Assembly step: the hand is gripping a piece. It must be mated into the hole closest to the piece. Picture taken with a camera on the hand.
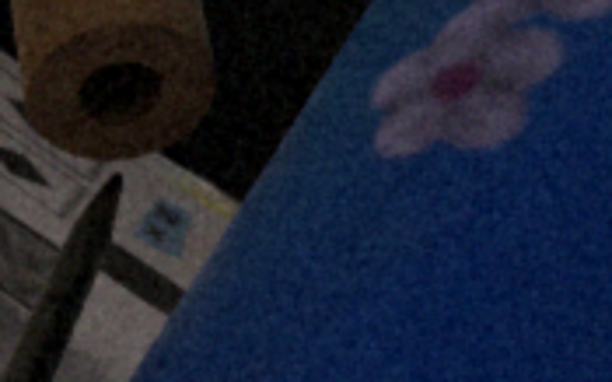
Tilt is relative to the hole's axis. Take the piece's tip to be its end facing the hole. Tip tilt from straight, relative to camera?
24° away from the camera.
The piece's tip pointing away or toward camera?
away
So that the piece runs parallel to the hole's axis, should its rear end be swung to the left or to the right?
Right
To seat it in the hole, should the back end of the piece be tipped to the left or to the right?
right
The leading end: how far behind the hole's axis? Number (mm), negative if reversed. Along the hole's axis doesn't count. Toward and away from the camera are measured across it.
5
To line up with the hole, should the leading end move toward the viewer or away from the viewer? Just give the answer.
Toward
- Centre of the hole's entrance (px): (120, 94)
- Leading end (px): (117, 175)
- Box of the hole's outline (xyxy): [77, 61, 163, 125]
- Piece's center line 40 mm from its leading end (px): (40, 347)
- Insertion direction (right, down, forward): [-0.02, -0.74, 0.67]
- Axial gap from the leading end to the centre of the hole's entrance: 7 mm
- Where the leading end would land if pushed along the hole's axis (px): (110, 130)
